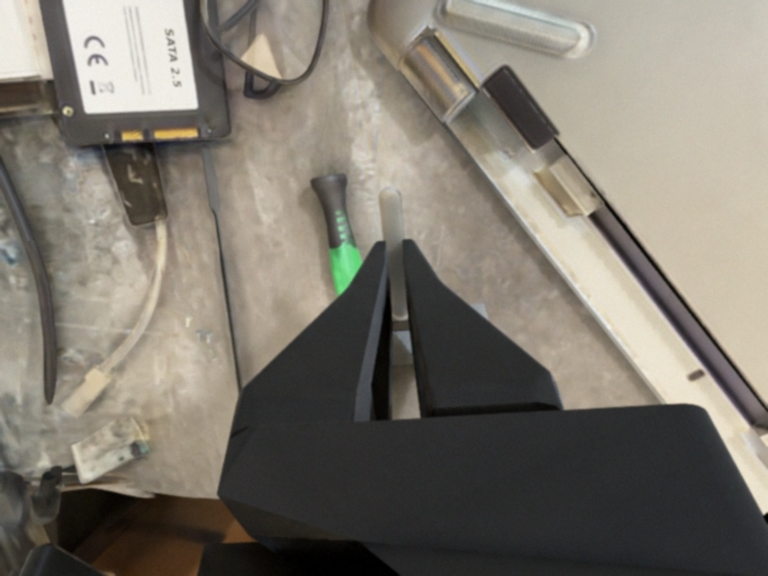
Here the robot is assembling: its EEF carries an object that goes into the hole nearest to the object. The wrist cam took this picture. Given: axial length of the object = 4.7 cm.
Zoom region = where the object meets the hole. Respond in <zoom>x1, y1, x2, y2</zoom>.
<zoom>330, 240, 450, 360</zoom>
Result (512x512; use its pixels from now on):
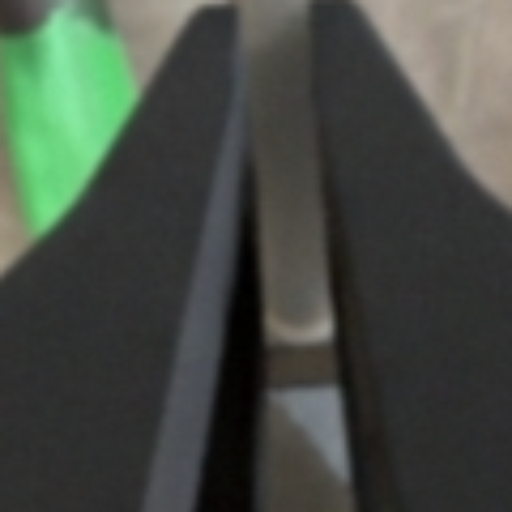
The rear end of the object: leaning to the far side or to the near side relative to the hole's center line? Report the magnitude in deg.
Near side, 0.8°
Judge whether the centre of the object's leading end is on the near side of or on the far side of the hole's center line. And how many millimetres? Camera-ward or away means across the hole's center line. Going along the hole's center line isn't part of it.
Near side, 2.2 mm
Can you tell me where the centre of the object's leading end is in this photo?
(305, 342)
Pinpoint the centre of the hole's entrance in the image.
(310, 365)
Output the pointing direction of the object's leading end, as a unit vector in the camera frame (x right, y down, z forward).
[0.09, 0.81, 0.58]
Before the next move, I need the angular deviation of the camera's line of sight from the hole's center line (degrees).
50.7°
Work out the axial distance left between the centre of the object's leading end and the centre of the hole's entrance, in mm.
4.1 mm
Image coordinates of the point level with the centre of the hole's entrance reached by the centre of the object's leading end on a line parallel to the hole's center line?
(310, 383)
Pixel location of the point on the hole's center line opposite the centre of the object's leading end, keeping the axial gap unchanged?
(305, 324)
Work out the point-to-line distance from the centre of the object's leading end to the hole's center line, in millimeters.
2.2 mm
